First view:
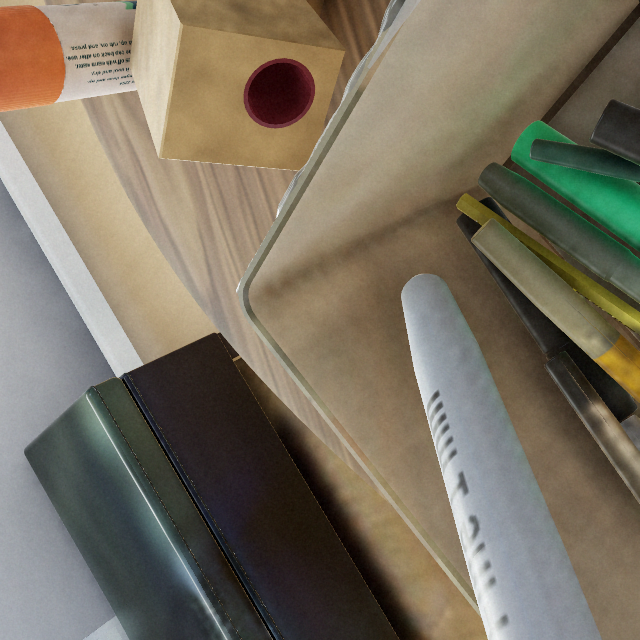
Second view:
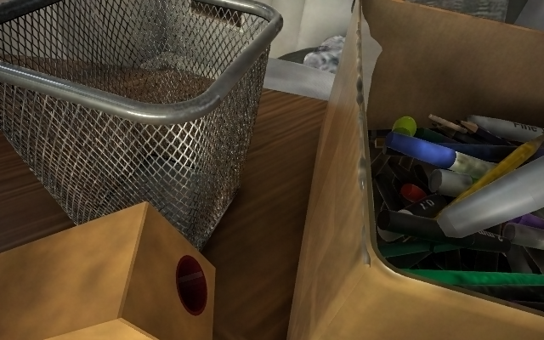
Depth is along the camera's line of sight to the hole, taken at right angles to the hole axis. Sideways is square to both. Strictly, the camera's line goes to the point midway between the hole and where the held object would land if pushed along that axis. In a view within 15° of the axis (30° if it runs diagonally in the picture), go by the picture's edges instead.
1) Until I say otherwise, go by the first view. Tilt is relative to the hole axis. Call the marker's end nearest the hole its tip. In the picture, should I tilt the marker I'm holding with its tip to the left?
Yes
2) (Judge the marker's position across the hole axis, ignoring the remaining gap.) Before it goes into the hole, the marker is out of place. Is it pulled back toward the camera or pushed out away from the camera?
Pushed out
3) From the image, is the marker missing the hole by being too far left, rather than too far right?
No
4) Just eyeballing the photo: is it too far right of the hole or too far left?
It's too far right.
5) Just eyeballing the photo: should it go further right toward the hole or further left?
It should go further left.
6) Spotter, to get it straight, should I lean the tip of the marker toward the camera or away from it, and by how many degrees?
Toward the camera, 11°
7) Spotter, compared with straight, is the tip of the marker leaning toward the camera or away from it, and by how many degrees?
Away from the camera, 11°
